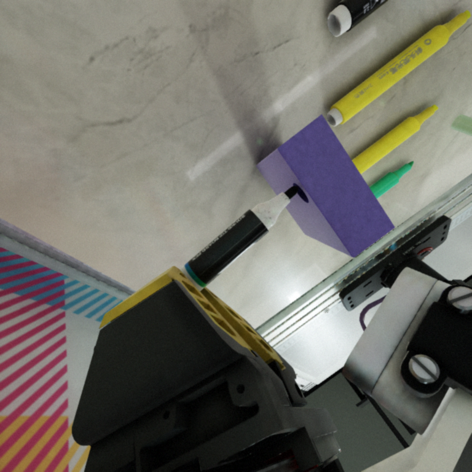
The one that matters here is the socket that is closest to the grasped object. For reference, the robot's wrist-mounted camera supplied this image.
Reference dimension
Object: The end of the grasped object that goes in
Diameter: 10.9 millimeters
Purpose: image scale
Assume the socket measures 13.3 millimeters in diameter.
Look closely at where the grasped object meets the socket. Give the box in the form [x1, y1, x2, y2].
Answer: [230, 120, 330, 220]
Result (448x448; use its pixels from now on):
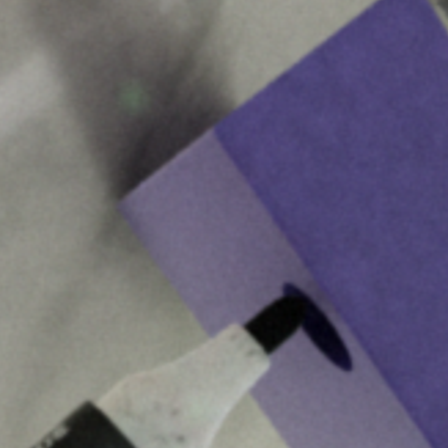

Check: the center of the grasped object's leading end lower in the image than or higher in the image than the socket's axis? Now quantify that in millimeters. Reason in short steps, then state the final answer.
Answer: Leading end at [303, 300], socket at [317, 327]
Gap along the axis ≈ 1.0 mm
Pushed straight in, it lands at [310, 294]
Its miss has a component of 30.0 px toward the top of the picture
Scale that way ≈ 8.57 px/mm
Offset = 30.0 / 8.57 = 3.5 mm
=> 3.5 mm higher

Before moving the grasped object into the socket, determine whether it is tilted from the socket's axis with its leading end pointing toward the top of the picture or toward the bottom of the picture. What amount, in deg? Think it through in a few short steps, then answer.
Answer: Leading end at [303, 300]
20 mm back along its center line: [170, 415]
If it were straight, that would be at [162, 406]
The difference has a component of 11.2 px toward the bottom of the picture
At about 8.73 px/mm, that's 11.2 / 8.73 = 1.3 mm
Its tail end leans asin(1.3 / 20) = 4° that way, so its leading end points toward the top of the picture
=> 4 degrees up

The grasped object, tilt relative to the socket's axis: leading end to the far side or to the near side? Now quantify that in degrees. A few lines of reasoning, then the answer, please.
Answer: If it were straight, the grasped object would be seen about 76° from end-on
It's seen about 75° from end-on
Its tail end leans 76 - 75 = 1° to the near side, so its leading end points to the far side
=> 1 degree to the far side

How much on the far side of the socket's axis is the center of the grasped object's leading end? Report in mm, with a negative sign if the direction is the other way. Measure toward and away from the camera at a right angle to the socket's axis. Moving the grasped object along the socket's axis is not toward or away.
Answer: -6.8

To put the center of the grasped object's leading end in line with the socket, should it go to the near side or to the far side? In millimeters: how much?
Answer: 6.8 mm to the far side
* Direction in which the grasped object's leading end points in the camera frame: [0.76, -0.65, -0.03]
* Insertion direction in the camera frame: [0.80, -0.60, -0.05]
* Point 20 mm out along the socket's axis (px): [182, 429]
